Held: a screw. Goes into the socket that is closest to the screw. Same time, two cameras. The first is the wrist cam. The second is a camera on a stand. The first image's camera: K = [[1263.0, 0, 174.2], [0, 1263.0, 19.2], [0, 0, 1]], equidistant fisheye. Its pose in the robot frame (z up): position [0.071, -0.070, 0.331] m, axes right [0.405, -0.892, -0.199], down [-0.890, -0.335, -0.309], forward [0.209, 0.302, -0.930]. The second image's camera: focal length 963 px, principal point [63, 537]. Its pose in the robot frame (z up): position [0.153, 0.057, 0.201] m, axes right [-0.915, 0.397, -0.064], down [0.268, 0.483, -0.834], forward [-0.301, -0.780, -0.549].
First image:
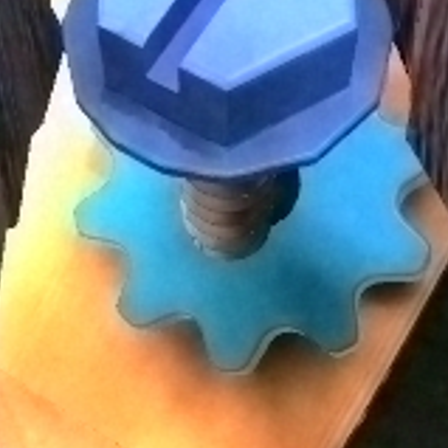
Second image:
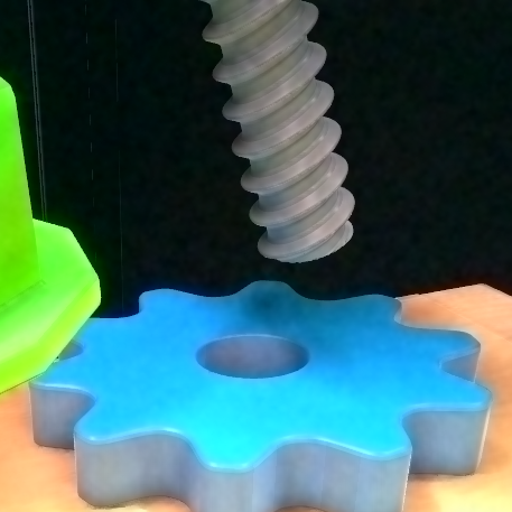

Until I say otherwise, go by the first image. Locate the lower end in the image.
[230, 225]
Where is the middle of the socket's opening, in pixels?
[254, 184]
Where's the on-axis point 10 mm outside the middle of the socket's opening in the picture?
[244, 171]
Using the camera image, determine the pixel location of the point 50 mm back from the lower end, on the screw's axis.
[232, 19]
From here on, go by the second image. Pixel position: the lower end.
[306, 245]
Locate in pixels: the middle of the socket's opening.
[252, 354]
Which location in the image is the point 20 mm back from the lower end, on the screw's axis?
[266, 71]
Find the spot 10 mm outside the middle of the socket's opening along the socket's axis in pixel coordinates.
[255, 272]
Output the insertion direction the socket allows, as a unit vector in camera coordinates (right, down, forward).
[0.06, 0.83, 0.55]
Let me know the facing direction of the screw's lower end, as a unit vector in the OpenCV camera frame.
[0.35, 0.73, 0.58]
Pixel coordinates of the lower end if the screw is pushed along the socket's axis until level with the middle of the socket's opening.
[299, 337]
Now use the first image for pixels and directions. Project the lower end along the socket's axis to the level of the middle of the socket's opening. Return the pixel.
[242, 237]
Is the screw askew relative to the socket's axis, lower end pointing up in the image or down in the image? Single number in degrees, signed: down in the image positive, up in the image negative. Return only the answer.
15
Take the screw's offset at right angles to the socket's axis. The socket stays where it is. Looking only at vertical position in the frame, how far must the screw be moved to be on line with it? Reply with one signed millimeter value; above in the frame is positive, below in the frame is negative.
+8 mm
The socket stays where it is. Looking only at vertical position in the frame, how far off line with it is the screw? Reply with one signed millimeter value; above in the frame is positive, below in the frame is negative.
-8 mm
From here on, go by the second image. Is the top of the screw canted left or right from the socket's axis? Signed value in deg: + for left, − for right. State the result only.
16
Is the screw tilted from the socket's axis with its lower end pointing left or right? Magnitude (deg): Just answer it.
right, 16°
